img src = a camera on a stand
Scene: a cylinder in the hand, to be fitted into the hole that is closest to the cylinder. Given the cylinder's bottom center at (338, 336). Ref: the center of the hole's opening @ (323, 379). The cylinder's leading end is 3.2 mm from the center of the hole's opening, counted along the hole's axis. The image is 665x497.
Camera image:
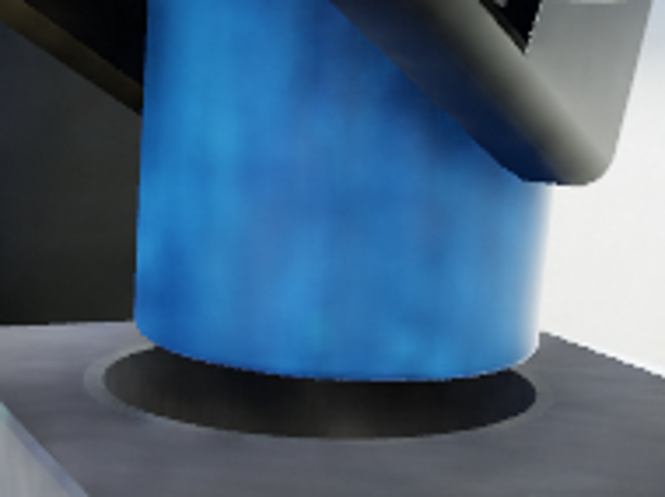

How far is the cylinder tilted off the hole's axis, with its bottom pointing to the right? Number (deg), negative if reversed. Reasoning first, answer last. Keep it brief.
Bottom at (338, 336)
20 mm back along its center line: (355, 81)
If it were straight, that would be at (352, 81)
The difference has a component of 3.6 px to the right
At about 13.08 px/mm, that's 3.6 / 13.08 = 0.3 mm
Its back end leans asin(0.3 / 20) = 1° that way, so its bottom points to the left
Answer: -1

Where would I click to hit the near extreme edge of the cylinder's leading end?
(337, 384)

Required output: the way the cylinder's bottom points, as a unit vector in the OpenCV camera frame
[-0.08, 0.98, 0.16]

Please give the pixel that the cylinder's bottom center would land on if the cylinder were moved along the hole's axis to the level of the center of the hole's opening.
(336, 375)
